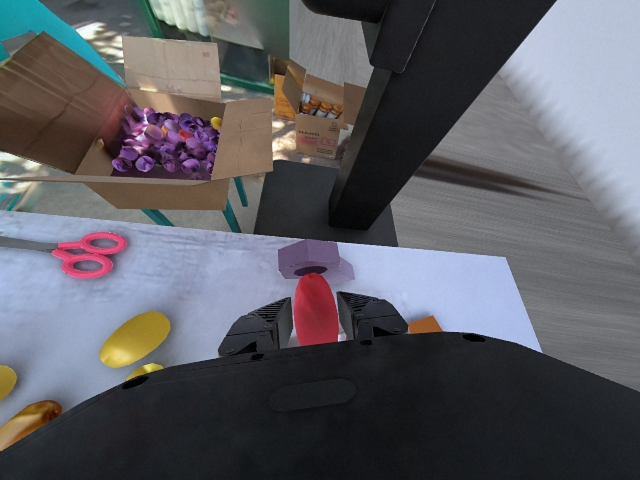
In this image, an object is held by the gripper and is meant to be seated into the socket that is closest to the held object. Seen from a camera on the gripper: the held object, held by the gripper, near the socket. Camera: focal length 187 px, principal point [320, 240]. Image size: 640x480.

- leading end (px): [310, 273]
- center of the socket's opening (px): [310, 271]
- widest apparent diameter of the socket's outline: 35 px
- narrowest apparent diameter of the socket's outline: 9 px
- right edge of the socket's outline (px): [327, 269]
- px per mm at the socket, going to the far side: 0.3
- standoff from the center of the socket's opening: 3.9 mm
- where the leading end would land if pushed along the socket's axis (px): [310, 269]
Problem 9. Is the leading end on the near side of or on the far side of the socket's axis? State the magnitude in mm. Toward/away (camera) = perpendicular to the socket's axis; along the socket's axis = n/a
Unclear from this view: somewhere between 16.0 mm to the near side and 1.0 mm to the near side. I'd look again from closer, or from another side.
